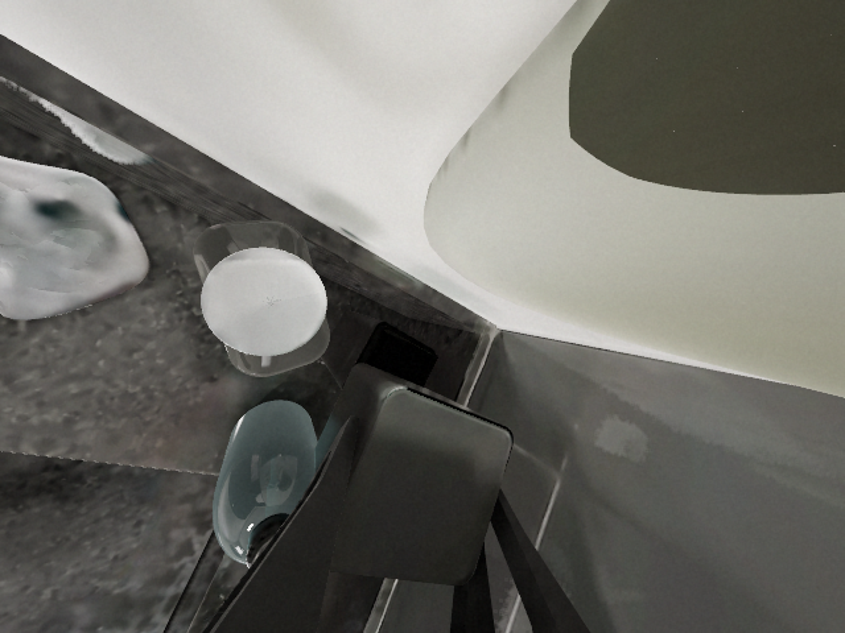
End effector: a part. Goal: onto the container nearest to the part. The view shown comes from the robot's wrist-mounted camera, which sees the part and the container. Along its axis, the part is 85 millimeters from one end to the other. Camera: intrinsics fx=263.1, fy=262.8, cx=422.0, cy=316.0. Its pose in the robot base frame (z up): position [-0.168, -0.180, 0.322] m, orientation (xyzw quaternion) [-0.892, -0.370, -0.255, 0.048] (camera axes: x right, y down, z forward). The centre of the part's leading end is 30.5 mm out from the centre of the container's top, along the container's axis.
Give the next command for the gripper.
Tilt the part's rear end 6° right and 9° down in the image, pivoting on its leading end. Turn it 3° clockwise, as seen from its rear end. Shift the part 26.9 mm right and 21.7 mm up in the image. Then push it straight on.
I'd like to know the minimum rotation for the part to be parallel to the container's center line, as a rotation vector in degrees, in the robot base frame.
[2, 11, 0]
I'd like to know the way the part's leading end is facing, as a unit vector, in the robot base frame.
[0.19, -0.04, -0.98]
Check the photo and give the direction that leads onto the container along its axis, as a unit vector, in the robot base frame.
[0.00, 0.00, -1.00]
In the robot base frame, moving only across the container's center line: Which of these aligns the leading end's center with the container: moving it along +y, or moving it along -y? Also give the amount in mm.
34.5 mm +y
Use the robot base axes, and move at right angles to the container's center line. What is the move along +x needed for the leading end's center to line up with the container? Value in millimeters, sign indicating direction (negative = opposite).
2.6
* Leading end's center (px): (380, 422)
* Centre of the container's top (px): (397, 373)
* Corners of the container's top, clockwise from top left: (386, 324), (439, 355), (407, 417), (347, 393)
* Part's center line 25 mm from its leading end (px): (390, 435)
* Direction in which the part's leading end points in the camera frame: [-0.40, 0.06, 0.92]
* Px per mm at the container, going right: 1.1
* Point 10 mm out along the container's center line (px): (402, 376)
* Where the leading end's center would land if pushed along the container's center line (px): (366, 405)
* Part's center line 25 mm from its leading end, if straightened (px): (394, 440)
